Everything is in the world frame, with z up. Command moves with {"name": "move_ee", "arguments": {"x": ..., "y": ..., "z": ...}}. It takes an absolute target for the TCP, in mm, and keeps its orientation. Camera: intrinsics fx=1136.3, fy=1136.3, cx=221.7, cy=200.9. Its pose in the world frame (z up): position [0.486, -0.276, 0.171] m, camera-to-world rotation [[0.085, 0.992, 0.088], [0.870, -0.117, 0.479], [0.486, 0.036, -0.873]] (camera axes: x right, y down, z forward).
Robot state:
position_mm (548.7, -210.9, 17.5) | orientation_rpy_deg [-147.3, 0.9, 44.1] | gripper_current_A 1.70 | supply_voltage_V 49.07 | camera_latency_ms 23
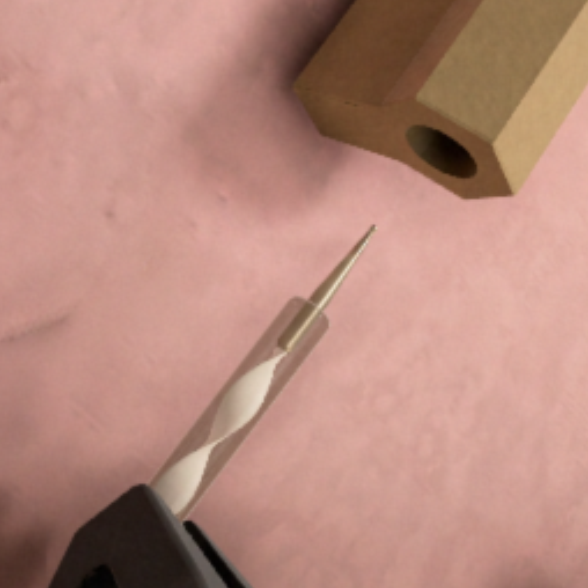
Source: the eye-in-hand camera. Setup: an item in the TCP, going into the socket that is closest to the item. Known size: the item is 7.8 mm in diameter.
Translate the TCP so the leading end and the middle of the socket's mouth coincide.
{"name": "move_ee", "arguments": {"x": 538.0, "y": -200.2, "z": 21.7}}
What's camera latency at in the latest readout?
23 ms
